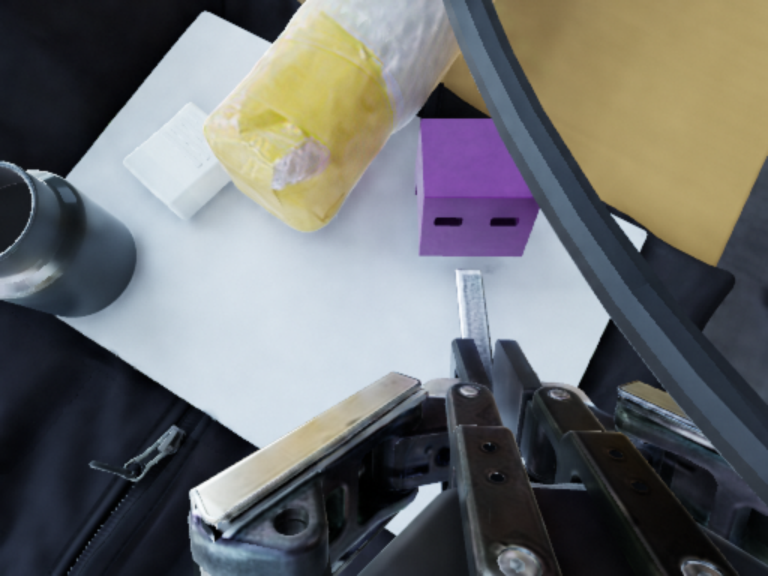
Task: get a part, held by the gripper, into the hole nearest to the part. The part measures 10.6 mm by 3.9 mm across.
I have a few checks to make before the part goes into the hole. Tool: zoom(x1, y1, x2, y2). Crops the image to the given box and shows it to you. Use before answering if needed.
zoom(400, 160, 610, 370)
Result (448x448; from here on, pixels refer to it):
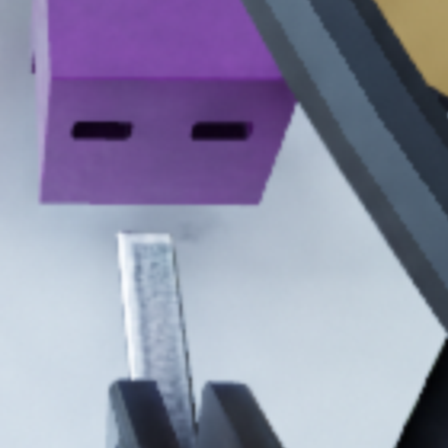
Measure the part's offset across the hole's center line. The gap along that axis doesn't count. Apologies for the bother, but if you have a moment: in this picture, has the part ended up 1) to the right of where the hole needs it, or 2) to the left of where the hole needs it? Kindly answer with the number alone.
1
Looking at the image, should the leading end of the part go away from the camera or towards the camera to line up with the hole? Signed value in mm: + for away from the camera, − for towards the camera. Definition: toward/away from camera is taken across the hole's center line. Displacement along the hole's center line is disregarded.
-4
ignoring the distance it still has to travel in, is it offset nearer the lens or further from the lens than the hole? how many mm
further from the lens, 4 mm
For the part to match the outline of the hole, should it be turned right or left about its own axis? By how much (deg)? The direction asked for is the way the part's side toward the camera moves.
0°
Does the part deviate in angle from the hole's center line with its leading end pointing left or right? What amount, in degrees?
0°
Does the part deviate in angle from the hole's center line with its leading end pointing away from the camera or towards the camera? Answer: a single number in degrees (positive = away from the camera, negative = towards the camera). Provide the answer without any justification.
1
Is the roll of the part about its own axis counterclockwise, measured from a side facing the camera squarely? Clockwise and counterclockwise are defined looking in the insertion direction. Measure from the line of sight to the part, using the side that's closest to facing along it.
no
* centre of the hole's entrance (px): (101, 130)
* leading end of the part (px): (144, 236)
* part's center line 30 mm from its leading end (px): (159, 374)
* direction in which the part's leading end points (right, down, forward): [0.01, -0.82, 0.57]
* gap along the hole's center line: 24 mm
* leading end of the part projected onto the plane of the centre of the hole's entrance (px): (134, 139)
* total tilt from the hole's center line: 1°
